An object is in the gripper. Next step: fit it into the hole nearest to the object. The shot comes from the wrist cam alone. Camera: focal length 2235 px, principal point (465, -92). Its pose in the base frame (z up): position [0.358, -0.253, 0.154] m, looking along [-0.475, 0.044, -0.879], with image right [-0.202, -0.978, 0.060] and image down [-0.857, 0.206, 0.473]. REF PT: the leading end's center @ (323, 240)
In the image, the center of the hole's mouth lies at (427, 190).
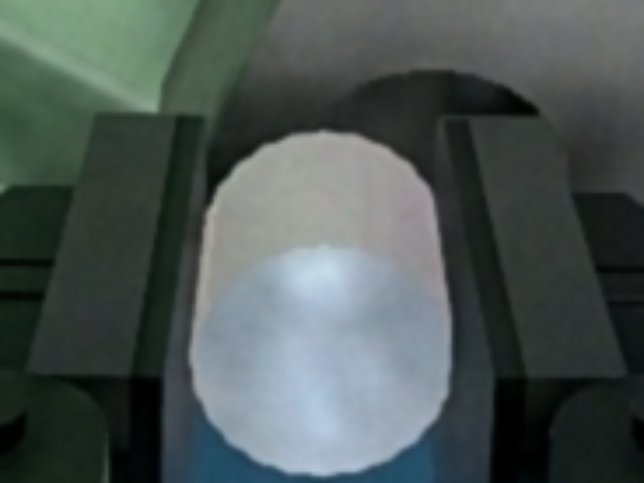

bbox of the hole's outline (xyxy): [283, 69, 569, 304]
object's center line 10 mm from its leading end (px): (323, 313)
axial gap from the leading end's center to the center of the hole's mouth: 5.6 mm
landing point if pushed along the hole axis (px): (323, 190)
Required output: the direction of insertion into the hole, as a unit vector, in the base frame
[0.00, 0.00, -1.00]
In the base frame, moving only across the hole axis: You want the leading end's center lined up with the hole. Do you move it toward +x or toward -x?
-x
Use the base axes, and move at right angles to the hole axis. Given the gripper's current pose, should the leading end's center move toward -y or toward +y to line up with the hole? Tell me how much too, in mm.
6.9 mm -y
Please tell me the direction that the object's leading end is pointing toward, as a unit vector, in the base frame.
[-0.18, 0.04, -0.98]
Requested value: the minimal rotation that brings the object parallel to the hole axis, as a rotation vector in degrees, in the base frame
[-2, -10, 0]
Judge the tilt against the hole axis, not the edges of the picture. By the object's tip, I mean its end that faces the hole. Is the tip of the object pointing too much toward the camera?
No
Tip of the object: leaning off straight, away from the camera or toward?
Away
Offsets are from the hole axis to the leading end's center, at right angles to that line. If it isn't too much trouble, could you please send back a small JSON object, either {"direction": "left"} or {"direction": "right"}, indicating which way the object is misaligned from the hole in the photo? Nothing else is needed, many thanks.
{"direction": "left"}
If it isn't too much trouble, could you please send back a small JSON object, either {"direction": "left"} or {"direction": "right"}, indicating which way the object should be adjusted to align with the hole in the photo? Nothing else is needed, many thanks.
{"direction": "right"}
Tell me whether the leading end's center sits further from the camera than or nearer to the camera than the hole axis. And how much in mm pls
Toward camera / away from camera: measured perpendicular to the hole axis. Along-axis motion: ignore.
0.4 mm nearer
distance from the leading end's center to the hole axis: 7.1 mm
